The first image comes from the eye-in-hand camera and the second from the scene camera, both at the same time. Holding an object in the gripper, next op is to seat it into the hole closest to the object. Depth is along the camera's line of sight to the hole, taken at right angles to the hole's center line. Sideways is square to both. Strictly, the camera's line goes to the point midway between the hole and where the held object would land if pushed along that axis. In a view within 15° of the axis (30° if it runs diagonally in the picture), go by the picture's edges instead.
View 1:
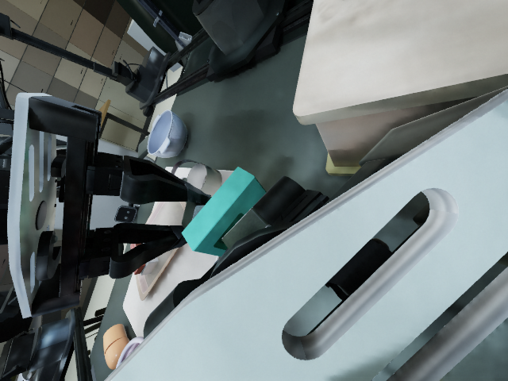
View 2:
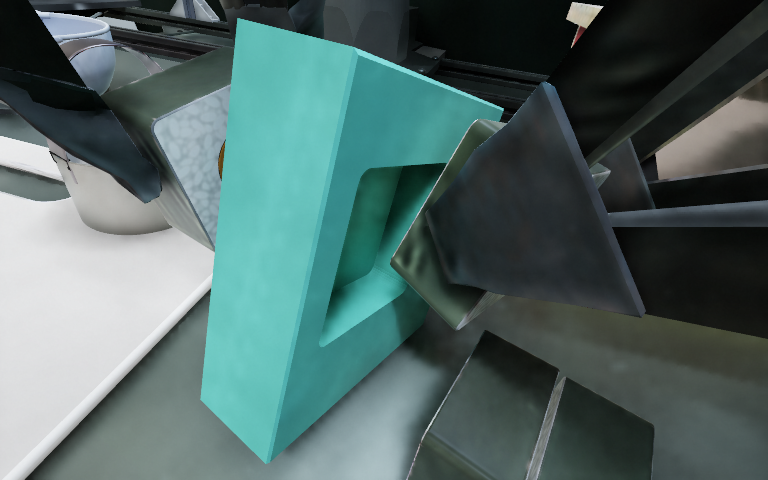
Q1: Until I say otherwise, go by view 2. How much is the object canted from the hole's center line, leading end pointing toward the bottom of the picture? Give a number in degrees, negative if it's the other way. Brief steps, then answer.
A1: Leading end at [463, 193]
10 mm back along its center line: [496, 217]
If it were straight, that would be at [502, 208]
The difference has a component of 10.9 px toward the bottom of the picture
At about 4.43 px/mm, that's 10.9 / 4.43 = 2.5 mm
Its back end leans asin(2.5 / 10) = 14° that way, so its leading end points toward the top of the picture
Final answer: -14
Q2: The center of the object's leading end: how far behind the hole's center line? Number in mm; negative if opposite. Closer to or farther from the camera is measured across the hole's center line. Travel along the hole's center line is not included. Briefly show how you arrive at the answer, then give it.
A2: View 2: leading end at [463, 193], hole at [390, 247]
View 1: leading end at [243, 224], hole at [237, 234]
Let g be the gap along the axis, d the offset away from view 2's camera, and s the offset downward in view 2
s ≈ -18.8 mm
In view 2 it looks 9.8 mm out along the axis: 0.92 g + 0.39 d + 0.05 s = 9.8
In view 1 it looks 10.1 mm across the axis (right is positive): 0.99 d - 0.13 s = 10.1
Solving: g = 8.4 mm, d = 7.7 mm
Final answer: 7.7
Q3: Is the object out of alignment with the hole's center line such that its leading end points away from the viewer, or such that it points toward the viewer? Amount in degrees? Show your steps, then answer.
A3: If it were straight, the object would be seen about 74° from end-on
It's seen about 70° from end-on
Its back end leans 74 - 70 = 4° toward the viewer, so its leading end points away from the viewer
Final answer: Away, 4 deg
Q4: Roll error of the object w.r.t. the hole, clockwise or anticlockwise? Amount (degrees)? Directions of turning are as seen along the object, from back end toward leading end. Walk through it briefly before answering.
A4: Across its leading end, its midline runs from [428, 250] to [506, 121]
Matched to the hole, that would run from [426, 251] to [508, 121]
So it's rolled about 3° anticlockwise
Final answer: Anticlockwise, 3 deg
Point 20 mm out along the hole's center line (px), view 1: [250, 247]
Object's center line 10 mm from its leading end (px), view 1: [250, 232]
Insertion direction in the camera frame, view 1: [-0.66, -0.44, 0.61]
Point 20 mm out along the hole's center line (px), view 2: [466, 286]
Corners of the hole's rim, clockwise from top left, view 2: [362, 167], [449, 162], [405, 291], [316, 351]
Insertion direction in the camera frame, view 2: [-0.81, -0.41, 0.41]
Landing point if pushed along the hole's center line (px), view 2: [433, 181]
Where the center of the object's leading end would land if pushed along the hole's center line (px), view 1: [238, 219]
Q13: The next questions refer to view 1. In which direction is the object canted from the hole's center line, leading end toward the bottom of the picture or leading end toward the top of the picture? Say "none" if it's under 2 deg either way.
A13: Up
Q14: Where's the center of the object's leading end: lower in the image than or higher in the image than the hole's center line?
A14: Higher
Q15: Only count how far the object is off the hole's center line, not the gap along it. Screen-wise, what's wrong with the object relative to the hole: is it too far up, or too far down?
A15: It's too far up on the screen.
